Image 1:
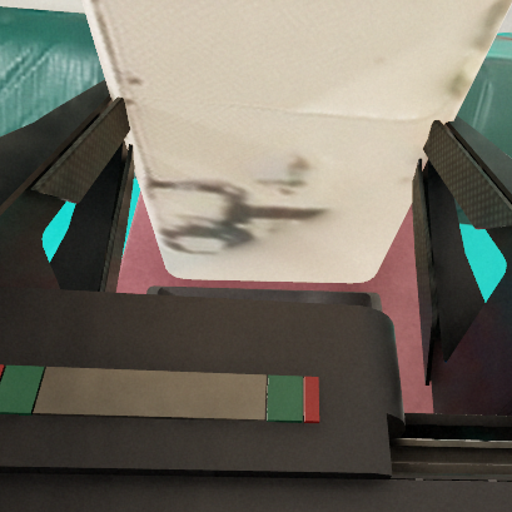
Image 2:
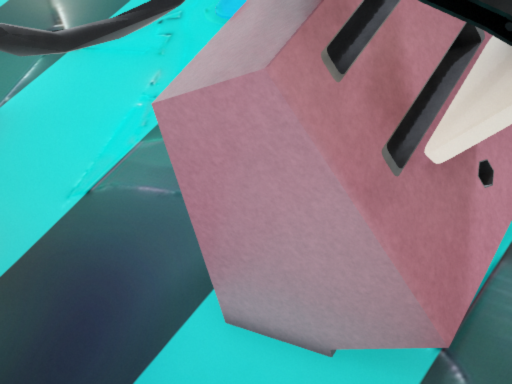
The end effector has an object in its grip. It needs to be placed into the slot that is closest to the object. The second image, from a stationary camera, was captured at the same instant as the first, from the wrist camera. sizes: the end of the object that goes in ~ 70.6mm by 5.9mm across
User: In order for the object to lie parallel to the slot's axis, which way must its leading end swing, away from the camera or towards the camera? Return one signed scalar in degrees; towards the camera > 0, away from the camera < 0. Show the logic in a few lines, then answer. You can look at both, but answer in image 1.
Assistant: If it were straight, the object would be seen about 44° from end-on
It's seen about 26° from end-on
Its tail end leans 44 - 26 = 18° towards the camera, so its leading end points away from the camera
Final answer: 18
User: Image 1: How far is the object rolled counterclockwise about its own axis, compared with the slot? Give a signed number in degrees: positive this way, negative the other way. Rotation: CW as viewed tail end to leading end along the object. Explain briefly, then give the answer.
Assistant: Across its leading end, its midline runs from [177, 272] to [364, 277]
Matched to the slot, that would run from [178, 271] to [364, 278]
So it's rolled about 1° counterclockwise
Final answer: 1
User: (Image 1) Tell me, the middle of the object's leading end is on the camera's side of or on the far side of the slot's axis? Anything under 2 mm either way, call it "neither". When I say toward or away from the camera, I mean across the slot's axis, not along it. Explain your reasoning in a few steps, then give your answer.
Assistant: Image 1: leading end at [272, 275], slot at [266, 300]
Image 2: leading end at [462, 98], slot at [437, 89]
Let g be the gap along the axis, d the offset away from image 1's camera, and s the offset to the right in image 1
s ≈ 1.8 mm
In image 1 it looks 8.9 mm out along the axis: 0.66 g + 0.75 d - 0.01 s = 8.9
In image 2 it looks 4.8 mm across the axis (down is positive): 0.89 d + 0.45 s = 4.8
Solving: g = 8.4 mm, d = 4.5 mm
Final answer: Far side
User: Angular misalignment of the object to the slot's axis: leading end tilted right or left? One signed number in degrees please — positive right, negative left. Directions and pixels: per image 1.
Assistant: -1
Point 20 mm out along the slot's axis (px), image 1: [268, 260]
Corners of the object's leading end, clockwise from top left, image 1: [178, 265], [363, 269], [364, 284], [177, 280]
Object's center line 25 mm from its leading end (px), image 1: [276, 239]
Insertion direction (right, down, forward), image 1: [-0.10, 0.70, 0.71]
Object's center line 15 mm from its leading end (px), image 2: [493, 78]
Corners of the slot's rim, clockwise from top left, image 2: [469, 17], [482, 40], [400, 171], [385, 146]
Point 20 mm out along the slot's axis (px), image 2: [488, 76]
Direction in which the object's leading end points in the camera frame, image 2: [-0.50, 0.35, 0.80]
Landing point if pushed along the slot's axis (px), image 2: [441, 103]
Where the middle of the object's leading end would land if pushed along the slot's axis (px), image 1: [271, 291]
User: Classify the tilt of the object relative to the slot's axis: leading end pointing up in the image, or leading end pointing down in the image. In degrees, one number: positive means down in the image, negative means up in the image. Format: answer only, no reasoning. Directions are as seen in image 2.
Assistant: 15
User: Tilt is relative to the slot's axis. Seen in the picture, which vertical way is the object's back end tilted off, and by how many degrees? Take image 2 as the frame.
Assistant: Up, 15°
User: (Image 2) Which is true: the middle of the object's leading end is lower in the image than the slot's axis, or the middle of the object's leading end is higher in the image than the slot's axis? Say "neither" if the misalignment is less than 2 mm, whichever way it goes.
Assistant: Lower
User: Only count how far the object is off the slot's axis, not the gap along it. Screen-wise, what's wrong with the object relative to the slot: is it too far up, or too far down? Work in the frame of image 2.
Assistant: It's too far down on the screen.
